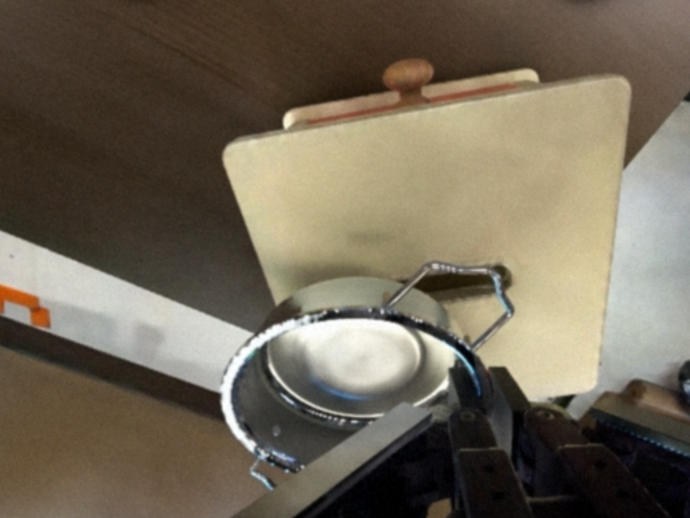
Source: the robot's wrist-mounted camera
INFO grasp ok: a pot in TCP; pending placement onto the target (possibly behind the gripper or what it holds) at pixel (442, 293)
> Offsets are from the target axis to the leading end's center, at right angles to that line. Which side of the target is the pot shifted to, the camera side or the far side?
The far side, 18.6 mm.
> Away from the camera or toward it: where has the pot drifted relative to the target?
Away from it
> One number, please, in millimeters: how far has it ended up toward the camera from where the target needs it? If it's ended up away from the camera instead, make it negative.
-18.6 mm
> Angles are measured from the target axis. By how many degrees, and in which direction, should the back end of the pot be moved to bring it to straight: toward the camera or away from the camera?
5.4°, toward the camera
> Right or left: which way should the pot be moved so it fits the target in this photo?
right
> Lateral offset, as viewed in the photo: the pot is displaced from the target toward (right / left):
Left
